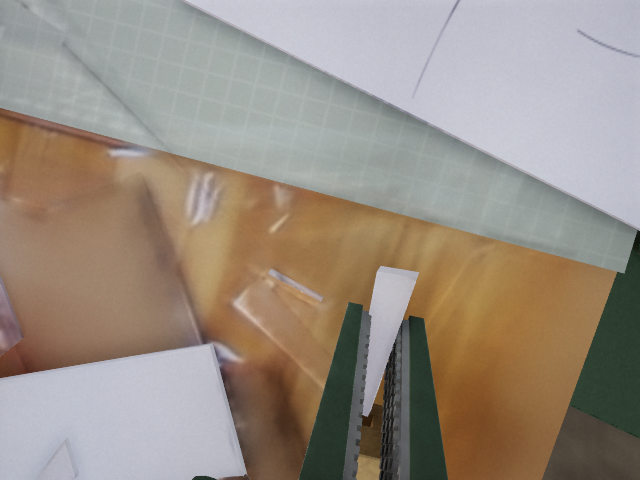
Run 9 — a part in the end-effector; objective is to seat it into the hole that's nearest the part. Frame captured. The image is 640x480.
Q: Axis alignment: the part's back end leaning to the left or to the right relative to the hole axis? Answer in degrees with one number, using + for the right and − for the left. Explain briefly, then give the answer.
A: Leading end at (360,410)
50 mm back along its center line: (392,286)
If it were straight, that would be at (395,287)
The difference has a component of 2.9 px to the left
At about 3.39 px/mm, that's 2.9 / 3.39 = 0.9 mm
Its back end leans asin(0.9 / 50) = 1° that way, so its leading end points to the right
Answer: -1

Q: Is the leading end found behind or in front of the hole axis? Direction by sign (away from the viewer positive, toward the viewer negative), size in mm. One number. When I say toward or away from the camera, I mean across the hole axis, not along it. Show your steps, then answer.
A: Leading end at (360,410), hole at (358,417)
Gap along the axis ≈ 0.8 mm
Pushed straight in, it lands at (359,412)
Its miss has a component of 5.3 px away from the viewer
Scale that way ≈ 2.1 px/mm
Offset = 5.3 / 2.1 = 2.5 mm
Answer: +2.5

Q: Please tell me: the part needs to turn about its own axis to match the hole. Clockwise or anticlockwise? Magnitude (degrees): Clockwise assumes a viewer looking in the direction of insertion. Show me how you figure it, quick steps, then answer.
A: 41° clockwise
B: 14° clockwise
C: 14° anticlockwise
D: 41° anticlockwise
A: Across its leading end, its midline runs from (351,407) to (369,414)
Matched to the hole, that would run from (350,408) to (369,412)
So it's rolled about 14° clockwise
Answer: C

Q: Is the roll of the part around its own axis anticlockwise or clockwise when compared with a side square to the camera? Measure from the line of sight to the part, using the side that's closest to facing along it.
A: Clockwise

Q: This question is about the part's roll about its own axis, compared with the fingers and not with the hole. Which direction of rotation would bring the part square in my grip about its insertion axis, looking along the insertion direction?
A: Counterclockwise
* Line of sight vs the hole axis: 47°
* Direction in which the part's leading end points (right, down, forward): [-0.16, 0.88, 0.44]
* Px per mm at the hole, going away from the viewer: 2.1
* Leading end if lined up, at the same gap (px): (358,415)
